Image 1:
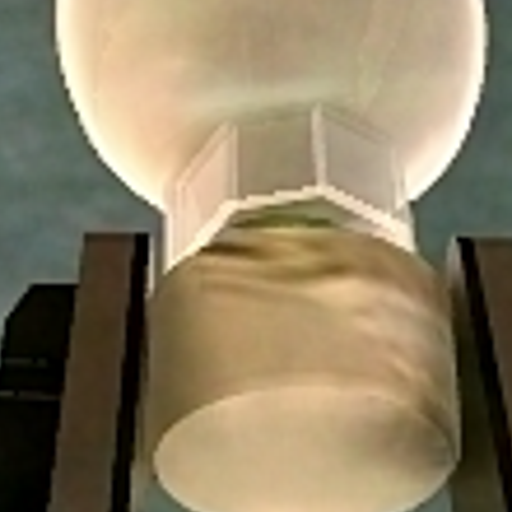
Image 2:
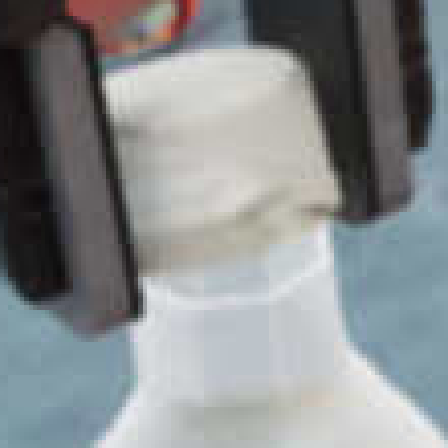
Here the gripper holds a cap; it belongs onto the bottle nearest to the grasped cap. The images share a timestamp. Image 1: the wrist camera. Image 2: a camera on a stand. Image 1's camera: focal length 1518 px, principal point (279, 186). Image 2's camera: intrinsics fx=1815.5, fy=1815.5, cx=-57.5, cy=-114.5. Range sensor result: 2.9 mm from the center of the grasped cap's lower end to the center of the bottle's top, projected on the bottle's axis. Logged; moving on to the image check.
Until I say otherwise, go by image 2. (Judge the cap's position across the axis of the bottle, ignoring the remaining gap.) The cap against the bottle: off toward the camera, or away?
away
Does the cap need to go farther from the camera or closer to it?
Closer to the camera, by 2.5 mm.
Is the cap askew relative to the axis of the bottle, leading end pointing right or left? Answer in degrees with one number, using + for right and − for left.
4.3
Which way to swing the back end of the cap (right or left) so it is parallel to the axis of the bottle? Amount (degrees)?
4.3° right
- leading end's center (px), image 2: (207, 220)
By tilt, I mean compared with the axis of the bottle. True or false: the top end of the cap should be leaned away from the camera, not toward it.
False
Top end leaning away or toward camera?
away
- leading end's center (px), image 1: (300, 319)
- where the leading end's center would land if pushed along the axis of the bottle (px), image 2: (211, 241)
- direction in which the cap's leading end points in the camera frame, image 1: [-0.01, -0.77, 0.63]
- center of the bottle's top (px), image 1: (299, 279)
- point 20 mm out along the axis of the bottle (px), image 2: (201, 98)
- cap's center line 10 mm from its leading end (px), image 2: (188, 141)
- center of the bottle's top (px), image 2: (225, 250)
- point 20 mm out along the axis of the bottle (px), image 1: (307, 427)
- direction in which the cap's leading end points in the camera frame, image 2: [0.25, 0.96, 0.12]
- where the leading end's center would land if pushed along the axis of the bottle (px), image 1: (299, 299)
